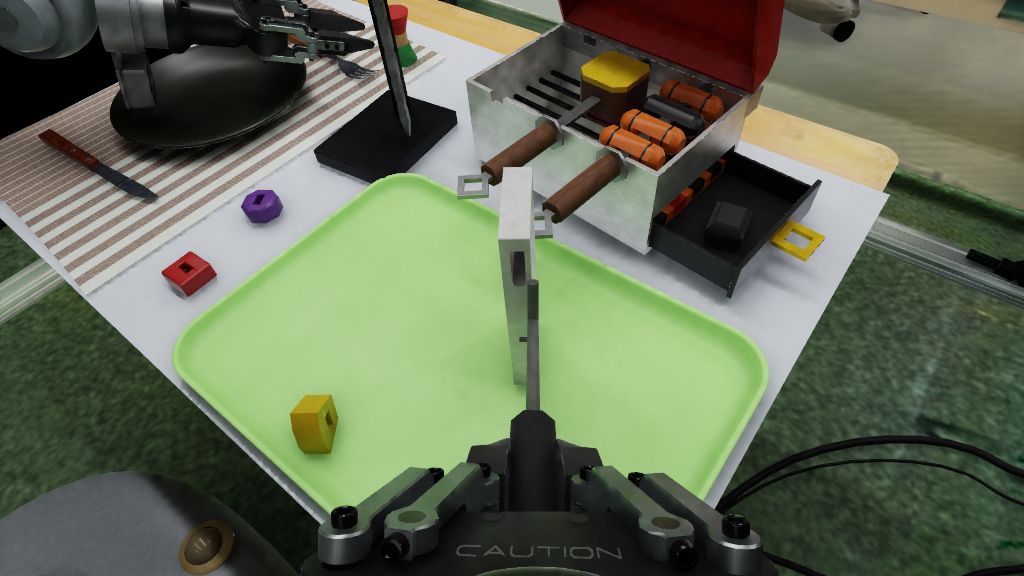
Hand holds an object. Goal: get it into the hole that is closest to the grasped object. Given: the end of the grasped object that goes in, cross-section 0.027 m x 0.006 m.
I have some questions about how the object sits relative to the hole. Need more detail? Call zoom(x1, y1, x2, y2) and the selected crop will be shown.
zoom(380, 190, 680, 490)
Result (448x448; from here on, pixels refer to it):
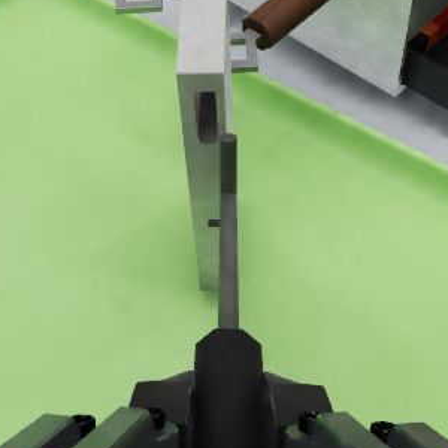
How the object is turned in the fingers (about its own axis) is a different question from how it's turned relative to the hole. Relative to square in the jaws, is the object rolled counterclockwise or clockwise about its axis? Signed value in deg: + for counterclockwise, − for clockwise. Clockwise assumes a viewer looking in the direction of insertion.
1
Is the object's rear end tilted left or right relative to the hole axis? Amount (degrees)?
0°
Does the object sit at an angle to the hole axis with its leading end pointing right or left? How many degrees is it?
0°
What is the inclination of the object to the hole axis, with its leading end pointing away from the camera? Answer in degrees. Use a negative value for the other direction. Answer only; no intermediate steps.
25
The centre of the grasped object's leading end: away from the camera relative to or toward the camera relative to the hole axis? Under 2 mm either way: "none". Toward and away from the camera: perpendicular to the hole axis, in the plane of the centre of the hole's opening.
Away
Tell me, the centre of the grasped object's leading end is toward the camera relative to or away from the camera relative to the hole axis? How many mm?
Away, 9.5 mm
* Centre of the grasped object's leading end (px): (228, 166)
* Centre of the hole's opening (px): (206, 118)
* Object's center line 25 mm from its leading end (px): (228, 201)
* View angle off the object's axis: 28°
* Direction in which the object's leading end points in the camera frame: [0.03, -0.44, 0.90]
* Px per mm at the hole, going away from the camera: 1.8
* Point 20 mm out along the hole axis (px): (204, 162)
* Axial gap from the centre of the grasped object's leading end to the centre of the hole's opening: 14.3 mm
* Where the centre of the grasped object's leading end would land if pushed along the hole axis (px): (229, 136)
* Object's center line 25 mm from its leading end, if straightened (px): (227, 224)
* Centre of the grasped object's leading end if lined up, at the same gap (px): (204, 149)
